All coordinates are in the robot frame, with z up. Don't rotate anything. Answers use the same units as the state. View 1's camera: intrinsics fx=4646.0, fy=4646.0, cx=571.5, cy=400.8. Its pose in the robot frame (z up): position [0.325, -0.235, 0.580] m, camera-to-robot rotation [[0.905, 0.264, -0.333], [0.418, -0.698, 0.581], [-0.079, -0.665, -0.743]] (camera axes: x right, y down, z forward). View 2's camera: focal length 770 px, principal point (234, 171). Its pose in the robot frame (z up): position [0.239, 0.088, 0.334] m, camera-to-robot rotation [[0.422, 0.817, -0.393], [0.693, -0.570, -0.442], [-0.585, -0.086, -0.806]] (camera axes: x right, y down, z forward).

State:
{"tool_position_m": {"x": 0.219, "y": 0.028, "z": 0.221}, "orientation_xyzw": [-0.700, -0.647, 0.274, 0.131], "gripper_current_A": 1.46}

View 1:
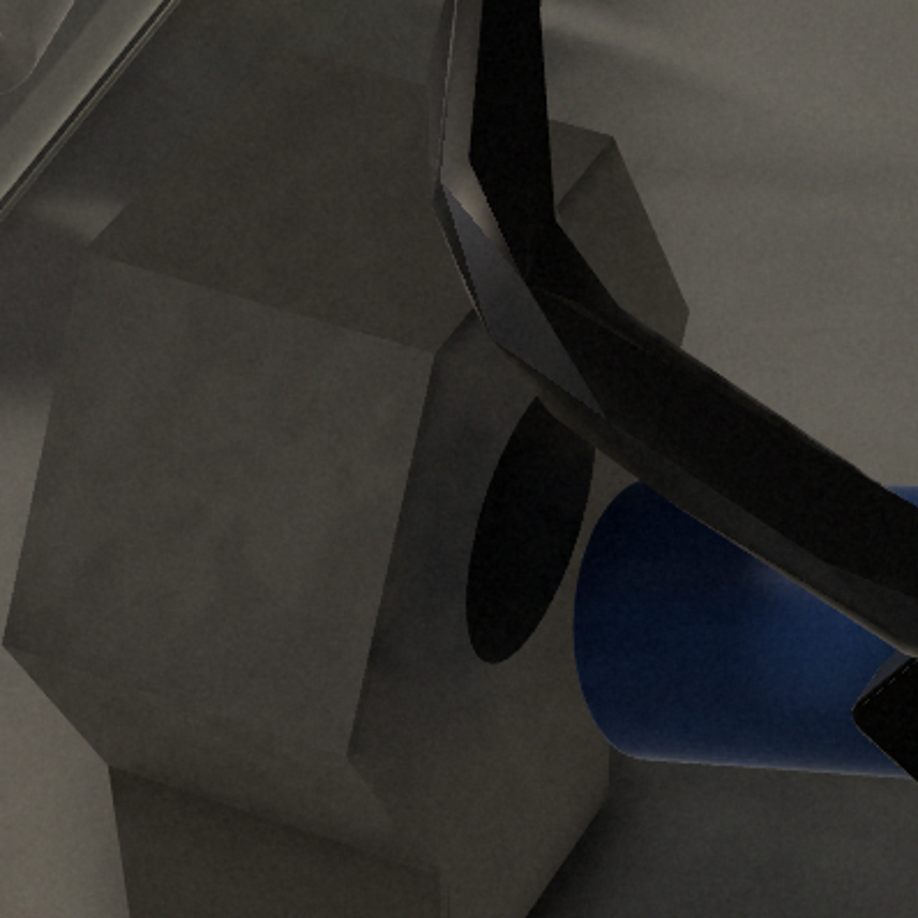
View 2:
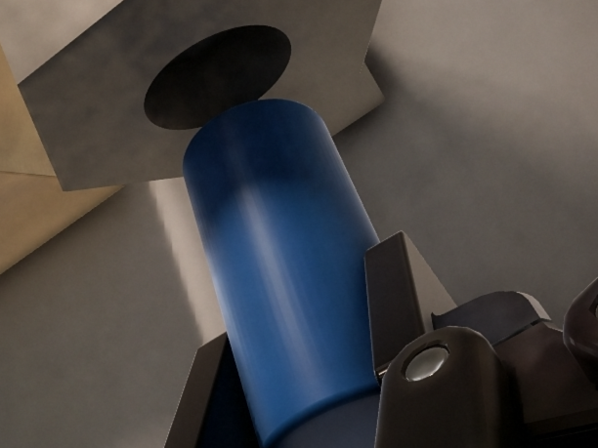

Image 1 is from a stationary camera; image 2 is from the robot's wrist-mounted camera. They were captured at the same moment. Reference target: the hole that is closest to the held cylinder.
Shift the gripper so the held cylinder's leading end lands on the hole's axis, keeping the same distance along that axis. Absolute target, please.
{"x": 0.219, "y": 0.031, "z": 0.227}
